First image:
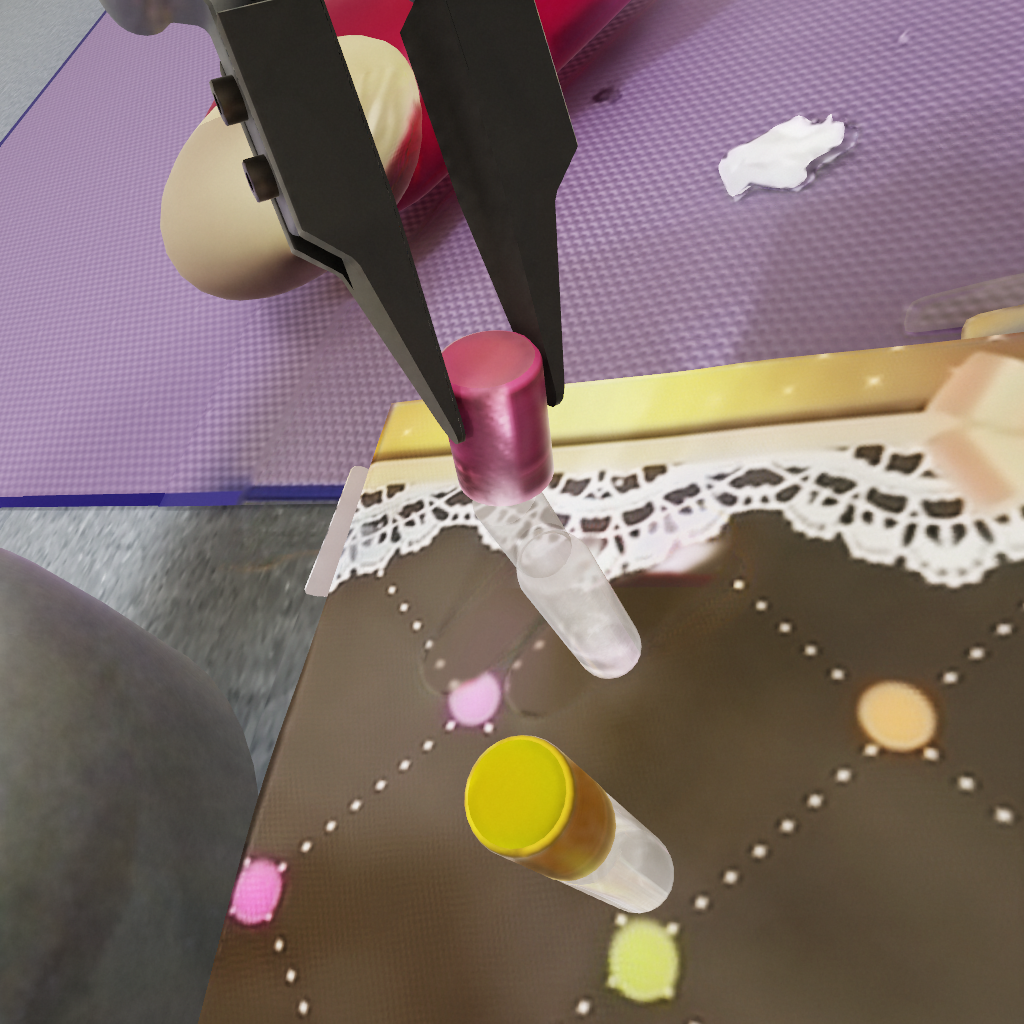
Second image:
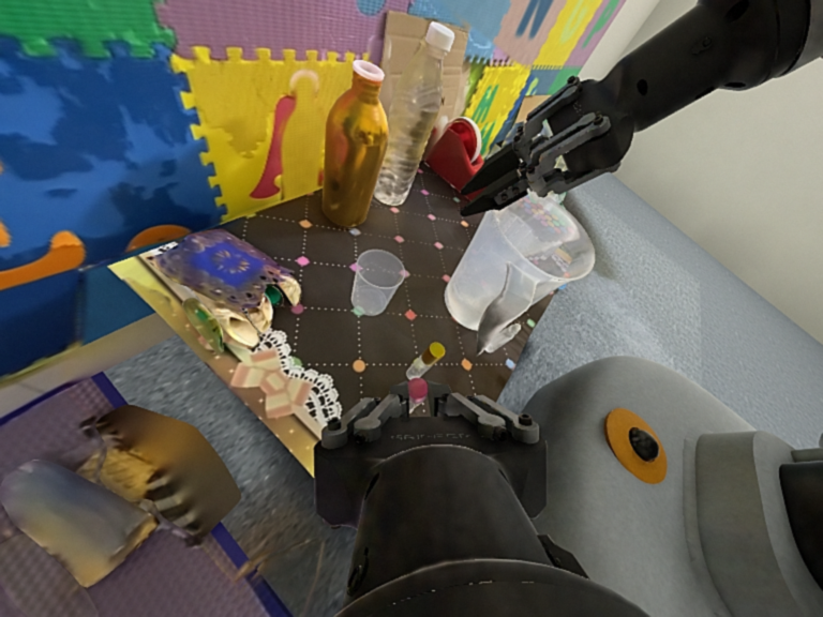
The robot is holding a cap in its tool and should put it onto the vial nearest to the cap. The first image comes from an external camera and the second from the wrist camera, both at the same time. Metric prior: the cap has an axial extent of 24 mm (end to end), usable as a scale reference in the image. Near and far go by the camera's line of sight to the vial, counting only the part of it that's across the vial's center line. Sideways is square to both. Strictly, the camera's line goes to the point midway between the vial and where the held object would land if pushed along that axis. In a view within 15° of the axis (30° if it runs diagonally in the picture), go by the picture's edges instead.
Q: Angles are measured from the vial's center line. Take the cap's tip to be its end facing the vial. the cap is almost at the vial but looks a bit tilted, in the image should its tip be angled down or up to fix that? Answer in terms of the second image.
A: its tip should be angled down.
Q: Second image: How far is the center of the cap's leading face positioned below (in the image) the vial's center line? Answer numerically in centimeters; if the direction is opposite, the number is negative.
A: -0.10
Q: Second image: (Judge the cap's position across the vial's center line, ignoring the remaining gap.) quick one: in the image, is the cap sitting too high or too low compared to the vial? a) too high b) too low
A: a
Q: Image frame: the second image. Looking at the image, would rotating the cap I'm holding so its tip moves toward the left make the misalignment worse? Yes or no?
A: No
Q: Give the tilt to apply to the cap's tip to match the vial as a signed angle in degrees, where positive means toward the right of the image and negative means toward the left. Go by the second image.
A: -18°
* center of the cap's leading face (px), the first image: (505, 471)
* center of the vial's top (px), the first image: (504, 495)
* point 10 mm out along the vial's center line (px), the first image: (482, 465)
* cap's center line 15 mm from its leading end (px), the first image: (494, 403)
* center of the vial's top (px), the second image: (416, 397)
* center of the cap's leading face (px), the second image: (416, 394)
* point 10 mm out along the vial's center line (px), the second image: (420, 394)
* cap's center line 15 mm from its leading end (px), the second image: (417, 390)
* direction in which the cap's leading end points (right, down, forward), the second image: [-0.03, 0.49, 0.87]
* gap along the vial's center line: 0.63 cm
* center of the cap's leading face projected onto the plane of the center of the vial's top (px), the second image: (413, 396)
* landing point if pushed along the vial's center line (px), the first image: (518, 491)
